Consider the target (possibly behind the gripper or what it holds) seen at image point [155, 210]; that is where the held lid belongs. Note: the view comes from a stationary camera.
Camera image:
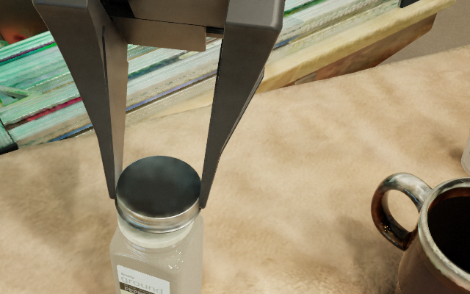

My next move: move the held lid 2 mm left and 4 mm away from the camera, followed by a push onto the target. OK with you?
No. That move goes the wrong way. Tilt the held lid's top 2 degrees left and 4 degrees toward the camera, pivoting on its bottom. Shift the held lid 2 mm left and 4 mm toward the camera. Then push it straight on.
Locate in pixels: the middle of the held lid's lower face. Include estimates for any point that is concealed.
(159, 199)
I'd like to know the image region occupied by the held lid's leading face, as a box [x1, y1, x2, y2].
[114, 167, 202, 234]
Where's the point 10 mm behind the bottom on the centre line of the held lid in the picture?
(159, 185)
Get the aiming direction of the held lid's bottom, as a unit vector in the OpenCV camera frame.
[-0.09, 0.71, 0.70]
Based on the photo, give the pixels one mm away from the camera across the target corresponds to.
1.6
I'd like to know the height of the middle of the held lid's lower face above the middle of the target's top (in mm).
5 mm
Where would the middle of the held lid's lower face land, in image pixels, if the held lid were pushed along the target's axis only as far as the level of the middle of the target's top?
(159, 204)
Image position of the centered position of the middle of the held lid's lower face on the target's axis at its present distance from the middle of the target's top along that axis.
(155, 205)
